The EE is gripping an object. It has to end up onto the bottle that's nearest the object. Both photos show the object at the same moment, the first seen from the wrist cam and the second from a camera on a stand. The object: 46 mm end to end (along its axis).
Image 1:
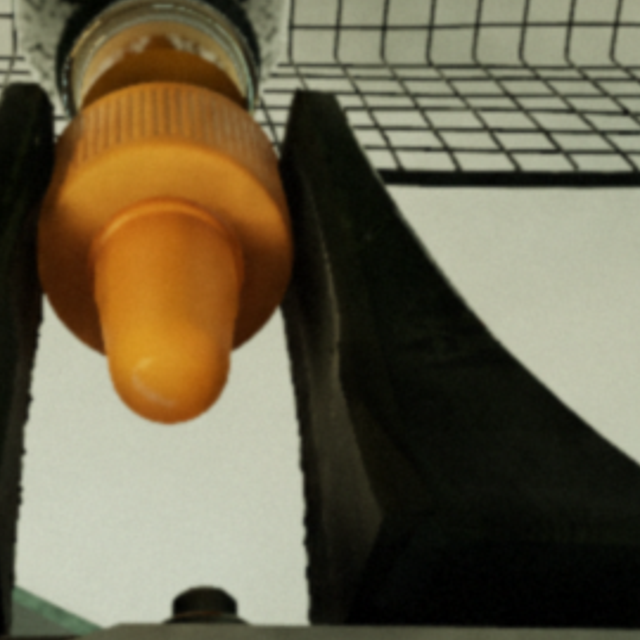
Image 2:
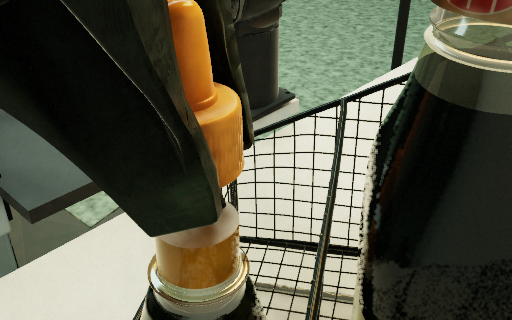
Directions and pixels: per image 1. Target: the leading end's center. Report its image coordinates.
[162, 195]
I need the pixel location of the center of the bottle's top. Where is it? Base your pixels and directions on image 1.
[163, 132]
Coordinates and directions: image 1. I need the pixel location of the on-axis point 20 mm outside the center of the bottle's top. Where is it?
[168, 188]
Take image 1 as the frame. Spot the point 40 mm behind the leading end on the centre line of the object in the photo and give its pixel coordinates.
[171, 360]
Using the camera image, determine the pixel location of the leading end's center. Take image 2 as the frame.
[187, 164]
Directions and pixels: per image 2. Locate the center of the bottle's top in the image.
[196, 220]
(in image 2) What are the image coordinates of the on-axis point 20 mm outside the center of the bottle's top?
[192, 162]
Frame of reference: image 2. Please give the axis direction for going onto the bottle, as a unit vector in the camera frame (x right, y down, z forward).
[0.00, 0.85, 0.53]
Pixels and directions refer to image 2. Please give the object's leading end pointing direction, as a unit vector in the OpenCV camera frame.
[0.00, 0.85, 0.52]
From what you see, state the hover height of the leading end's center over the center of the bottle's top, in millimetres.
18.7 mm
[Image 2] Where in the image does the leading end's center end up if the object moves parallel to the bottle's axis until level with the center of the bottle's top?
[191, 217]
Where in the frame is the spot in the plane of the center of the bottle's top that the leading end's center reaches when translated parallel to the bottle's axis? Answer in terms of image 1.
[158, 142]
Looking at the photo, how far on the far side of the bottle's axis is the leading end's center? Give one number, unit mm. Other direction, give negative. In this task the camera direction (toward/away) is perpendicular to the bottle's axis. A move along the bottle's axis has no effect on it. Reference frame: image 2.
1.2
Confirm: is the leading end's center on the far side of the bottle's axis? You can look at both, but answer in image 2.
Yes
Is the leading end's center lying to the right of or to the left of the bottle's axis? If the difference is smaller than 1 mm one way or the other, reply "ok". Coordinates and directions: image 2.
Left
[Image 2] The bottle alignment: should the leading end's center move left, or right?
Right
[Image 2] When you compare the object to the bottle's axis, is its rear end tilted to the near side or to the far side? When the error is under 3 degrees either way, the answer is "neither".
neither
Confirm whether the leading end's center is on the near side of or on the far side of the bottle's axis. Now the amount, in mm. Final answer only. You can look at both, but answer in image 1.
Far side, 1.5 mm
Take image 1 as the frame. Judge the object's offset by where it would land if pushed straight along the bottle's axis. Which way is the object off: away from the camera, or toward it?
away
